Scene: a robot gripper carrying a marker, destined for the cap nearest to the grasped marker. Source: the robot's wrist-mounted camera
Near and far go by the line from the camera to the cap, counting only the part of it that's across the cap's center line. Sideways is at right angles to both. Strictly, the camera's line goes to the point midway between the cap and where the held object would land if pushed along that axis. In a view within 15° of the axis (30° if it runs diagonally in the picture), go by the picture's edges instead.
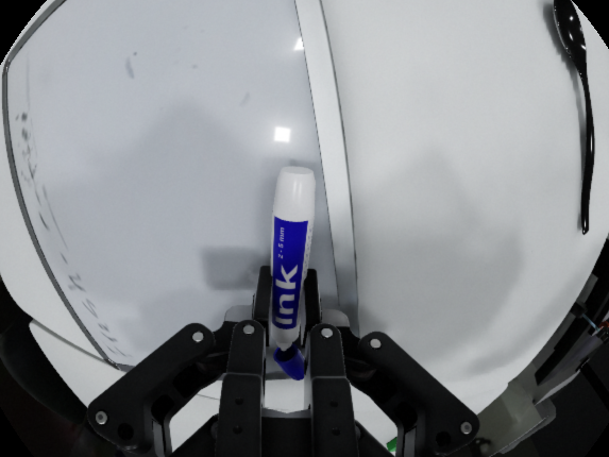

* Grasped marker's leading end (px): (283, 348)
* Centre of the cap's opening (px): (285, 353)
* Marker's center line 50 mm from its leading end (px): (287, 296)
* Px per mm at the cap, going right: 1.4
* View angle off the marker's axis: 34°
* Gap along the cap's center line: 4.4 mm
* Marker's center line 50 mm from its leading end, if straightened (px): (249, 294)
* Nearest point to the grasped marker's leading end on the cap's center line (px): (283, 349)
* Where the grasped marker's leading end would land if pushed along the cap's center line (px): (286, 352)
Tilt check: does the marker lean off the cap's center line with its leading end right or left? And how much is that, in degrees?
Left, 20°
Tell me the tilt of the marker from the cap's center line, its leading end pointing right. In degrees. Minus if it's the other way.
-20
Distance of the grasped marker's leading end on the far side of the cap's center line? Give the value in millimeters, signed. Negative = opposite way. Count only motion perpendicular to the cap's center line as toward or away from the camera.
0.2
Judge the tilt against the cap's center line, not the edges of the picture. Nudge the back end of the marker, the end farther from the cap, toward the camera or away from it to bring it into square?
Away from it
